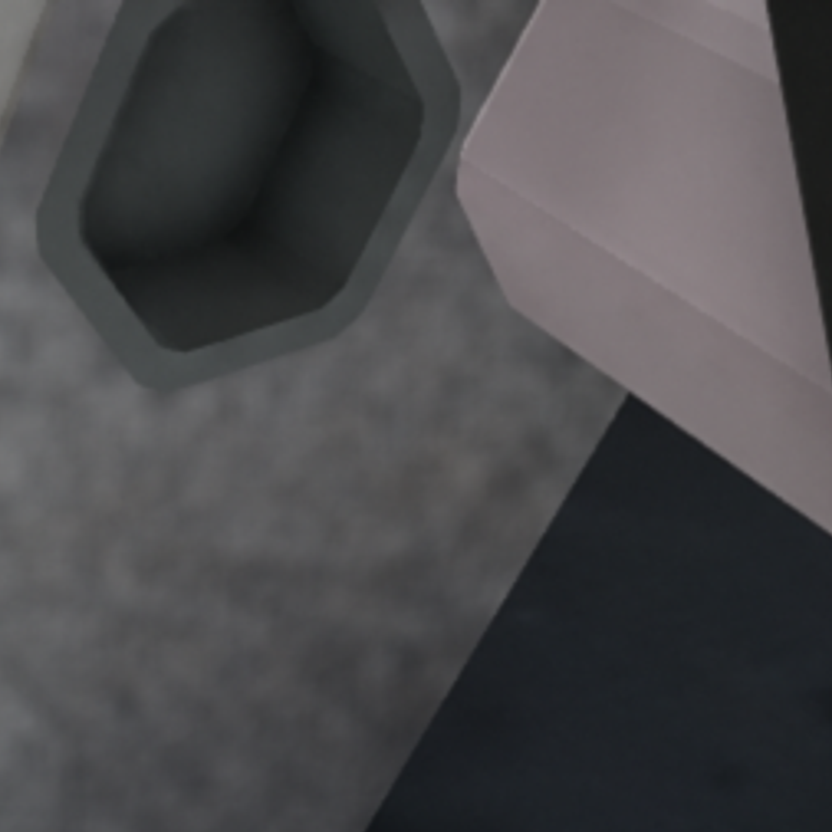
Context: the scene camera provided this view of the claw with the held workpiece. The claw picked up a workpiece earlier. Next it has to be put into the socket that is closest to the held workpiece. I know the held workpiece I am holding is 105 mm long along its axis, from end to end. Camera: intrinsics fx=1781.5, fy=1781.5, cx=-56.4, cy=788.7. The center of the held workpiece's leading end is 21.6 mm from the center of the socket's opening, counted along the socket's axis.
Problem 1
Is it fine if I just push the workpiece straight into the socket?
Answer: No. Shift the workpiece 1.25 cm down in the image and 0.27 cm toward the camera. Then guide it straight in.
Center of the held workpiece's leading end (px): [613, 111]
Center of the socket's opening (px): [255, 169]
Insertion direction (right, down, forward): [-0.40, -0.59, 0.70]
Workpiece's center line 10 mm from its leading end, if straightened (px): [744, 175]
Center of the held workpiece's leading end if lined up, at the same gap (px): [454, 301]
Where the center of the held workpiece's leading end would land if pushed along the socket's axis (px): [387, 1]
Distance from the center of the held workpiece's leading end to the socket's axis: 1.28 cm
